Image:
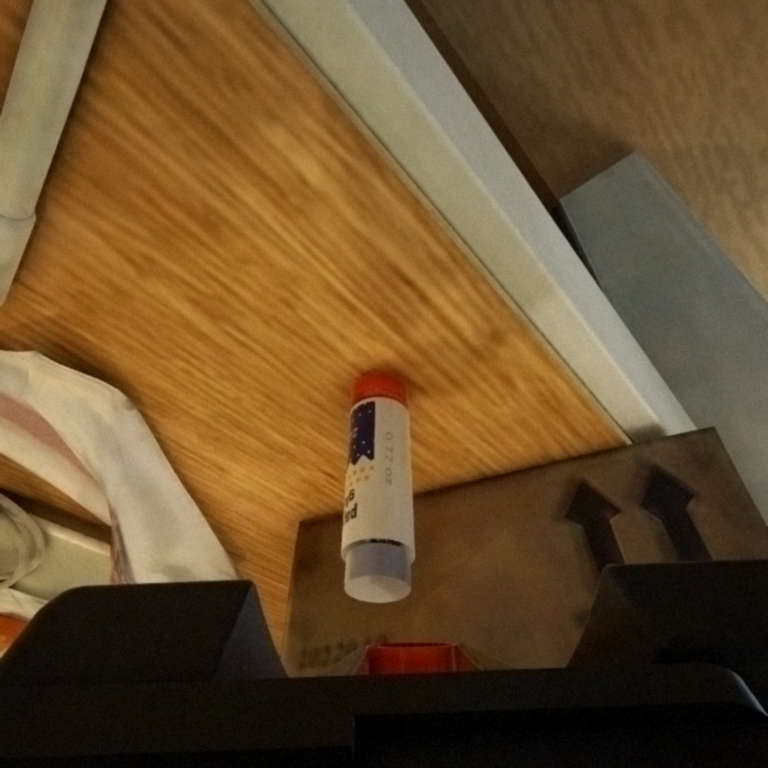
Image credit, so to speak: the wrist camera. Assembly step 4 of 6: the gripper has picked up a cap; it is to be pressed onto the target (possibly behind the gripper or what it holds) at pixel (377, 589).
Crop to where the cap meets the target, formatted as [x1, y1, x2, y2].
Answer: [300, 520, 510, 730]
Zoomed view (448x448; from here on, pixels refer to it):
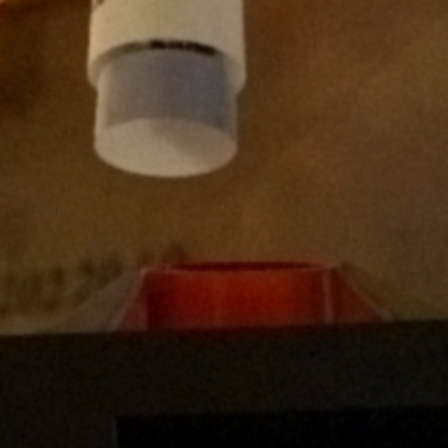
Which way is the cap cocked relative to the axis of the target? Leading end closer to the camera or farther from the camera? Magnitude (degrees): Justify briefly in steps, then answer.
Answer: If it were straight, the cap would be seen about 73° from end-on
It's seen about 93° from end-on
Its rear end leans 93 - 73 = 20° farther from the camera, so its leading end points closer to the camera
Answer: 20° closer
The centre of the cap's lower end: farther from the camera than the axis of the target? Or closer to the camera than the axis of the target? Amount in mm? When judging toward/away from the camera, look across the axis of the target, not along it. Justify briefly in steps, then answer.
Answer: Leading end at (239, 266), target at (165, 148)
Gap along the axis ≈ 18.7 mm
Pushed straight on, it lands at (237, 132)
Its miss has a component of 18.1 px closer to the camera
Scale that way ≈ 2.75 px/mm
Offset = 18.1 / 2.75 = 6.6 mm
Answer: 6.6 mm closer
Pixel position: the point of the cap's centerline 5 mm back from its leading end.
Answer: (240, 307)
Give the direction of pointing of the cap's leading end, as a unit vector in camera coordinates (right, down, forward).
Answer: [-0.01, -0.91, 0.41]
